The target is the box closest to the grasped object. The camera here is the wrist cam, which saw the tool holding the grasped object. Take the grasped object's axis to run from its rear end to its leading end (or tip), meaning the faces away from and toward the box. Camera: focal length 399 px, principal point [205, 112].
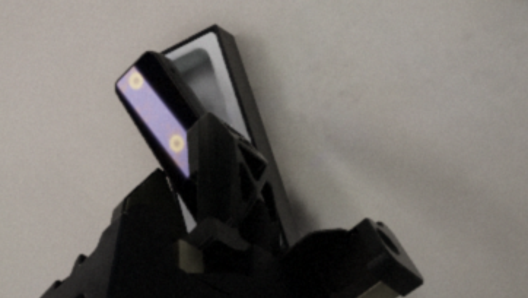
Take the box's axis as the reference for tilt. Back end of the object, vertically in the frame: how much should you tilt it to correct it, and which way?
3°, up

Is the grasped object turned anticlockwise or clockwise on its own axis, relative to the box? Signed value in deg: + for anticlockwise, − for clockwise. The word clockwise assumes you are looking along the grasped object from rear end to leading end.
18

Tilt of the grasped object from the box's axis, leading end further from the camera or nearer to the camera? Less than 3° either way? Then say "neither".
neither

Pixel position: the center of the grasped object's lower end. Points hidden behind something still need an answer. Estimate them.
[200, 145]

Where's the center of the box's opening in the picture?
[204, 146]

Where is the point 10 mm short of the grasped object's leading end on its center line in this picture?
[189, 146]

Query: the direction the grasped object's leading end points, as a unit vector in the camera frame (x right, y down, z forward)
[0.45, 0.03, 0.89]

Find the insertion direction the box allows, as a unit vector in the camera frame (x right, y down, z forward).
[0.45, 0.09, 0.89]

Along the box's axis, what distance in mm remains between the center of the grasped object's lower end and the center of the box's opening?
5.2 mm

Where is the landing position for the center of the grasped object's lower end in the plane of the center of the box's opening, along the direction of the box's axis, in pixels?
[205, 145]

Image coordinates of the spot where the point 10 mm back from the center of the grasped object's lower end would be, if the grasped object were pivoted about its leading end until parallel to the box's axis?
[189, 145]
